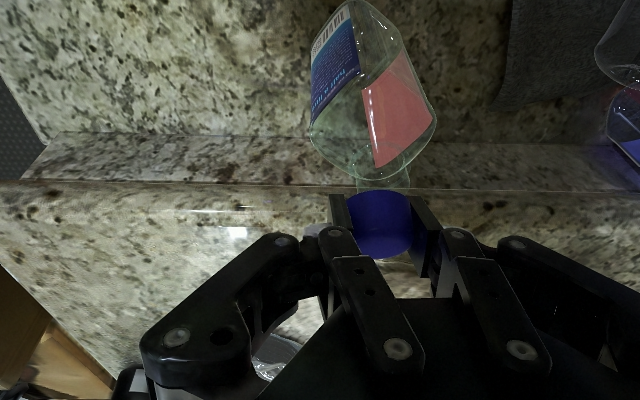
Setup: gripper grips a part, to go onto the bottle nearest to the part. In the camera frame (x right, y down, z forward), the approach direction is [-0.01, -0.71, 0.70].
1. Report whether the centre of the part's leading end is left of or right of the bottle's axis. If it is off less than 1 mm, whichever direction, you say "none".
left
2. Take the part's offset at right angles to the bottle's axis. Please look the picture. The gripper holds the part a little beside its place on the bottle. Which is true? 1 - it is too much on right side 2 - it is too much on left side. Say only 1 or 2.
2
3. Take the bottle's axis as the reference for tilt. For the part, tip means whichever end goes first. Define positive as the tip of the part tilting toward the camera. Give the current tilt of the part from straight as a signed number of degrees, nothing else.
12
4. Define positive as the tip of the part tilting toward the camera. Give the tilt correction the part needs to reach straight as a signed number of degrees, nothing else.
-12
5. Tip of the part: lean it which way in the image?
Left
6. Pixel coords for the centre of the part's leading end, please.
(375, 208)
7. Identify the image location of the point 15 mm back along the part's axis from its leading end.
(378, 237)
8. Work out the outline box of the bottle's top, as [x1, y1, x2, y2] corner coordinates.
[356, 166, 410, 205]
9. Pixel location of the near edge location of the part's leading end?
(370, 189)
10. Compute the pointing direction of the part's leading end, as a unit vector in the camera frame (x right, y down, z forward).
[-0.01, -0.85, 0.53]
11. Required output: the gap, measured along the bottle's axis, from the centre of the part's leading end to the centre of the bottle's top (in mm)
12.9 mm
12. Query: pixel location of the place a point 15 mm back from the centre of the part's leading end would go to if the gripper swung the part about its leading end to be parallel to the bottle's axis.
(379, 233)
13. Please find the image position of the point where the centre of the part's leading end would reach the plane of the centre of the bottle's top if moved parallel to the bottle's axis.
(372, 188)
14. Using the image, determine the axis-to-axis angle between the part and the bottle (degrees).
13°
